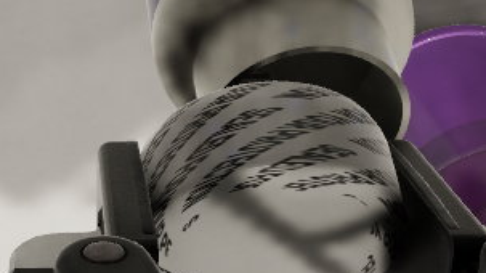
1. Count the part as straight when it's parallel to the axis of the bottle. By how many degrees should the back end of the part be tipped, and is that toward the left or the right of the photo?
3°, toward the right.
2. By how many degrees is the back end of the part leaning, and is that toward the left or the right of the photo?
3°, toward the left.
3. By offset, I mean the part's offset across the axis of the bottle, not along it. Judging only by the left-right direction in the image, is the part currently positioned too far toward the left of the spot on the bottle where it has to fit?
Yes
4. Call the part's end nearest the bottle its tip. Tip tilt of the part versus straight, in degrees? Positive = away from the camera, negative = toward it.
-5°
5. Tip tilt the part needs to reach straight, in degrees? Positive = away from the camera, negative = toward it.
+5°
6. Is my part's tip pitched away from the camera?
No.
